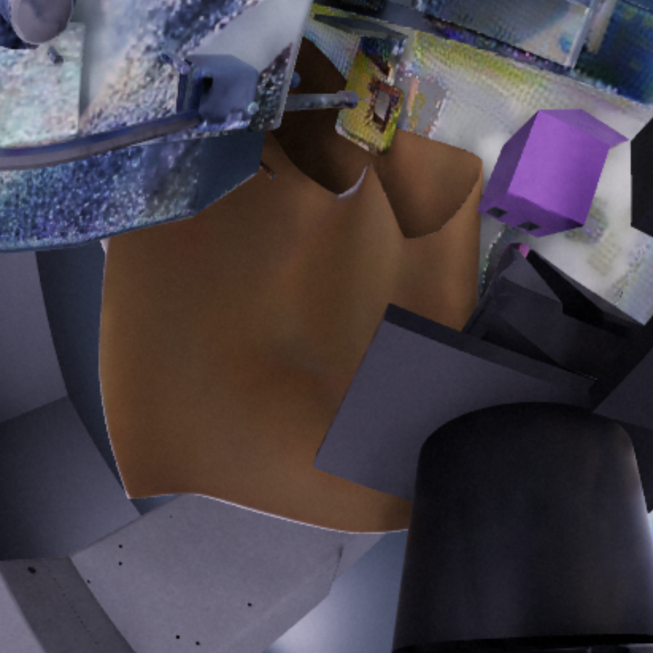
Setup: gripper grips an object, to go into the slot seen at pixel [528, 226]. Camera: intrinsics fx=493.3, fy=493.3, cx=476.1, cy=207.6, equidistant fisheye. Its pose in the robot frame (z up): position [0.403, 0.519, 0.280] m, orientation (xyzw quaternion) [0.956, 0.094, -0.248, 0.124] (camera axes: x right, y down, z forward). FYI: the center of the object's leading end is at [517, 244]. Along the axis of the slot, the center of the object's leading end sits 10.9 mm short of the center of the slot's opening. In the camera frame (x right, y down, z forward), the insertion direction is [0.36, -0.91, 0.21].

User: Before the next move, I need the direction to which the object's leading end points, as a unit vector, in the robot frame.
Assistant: [0.00, 0.85, -0.53]
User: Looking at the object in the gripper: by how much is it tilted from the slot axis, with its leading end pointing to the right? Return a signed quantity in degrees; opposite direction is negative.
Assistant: -0.1
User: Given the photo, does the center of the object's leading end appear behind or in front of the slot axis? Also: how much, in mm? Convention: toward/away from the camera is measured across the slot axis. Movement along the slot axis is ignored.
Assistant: Hard to tell from this view: somewhere between 17 mm in front and 2 mm in front. A closer look or another angle would help.
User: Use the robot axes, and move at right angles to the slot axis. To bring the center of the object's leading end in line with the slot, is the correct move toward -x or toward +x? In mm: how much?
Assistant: 1 mm -x
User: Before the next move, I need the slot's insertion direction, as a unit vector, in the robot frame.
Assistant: [0.00, 0.85, -0.53]
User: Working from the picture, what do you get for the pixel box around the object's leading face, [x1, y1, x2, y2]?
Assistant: [505, 242, 531, 246]
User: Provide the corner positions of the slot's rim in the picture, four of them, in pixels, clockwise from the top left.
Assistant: [517, 225], [528, 221], [540, 227], [528, 230]
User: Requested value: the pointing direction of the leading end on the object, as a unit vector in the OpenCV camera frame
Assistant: [0.36, -0.91, 0.21]
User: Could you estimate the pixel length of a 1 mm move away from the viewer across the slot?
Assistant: 0.5
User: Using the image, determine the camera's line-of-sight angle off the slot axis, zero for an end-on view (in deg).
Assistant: 77.8
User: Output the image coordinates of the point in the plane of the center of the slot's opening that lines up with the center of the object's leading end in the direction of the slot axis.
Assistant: [526, 221]
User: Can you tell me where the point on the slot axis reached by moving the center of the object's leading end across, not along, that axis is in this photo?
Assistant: [520, 248]
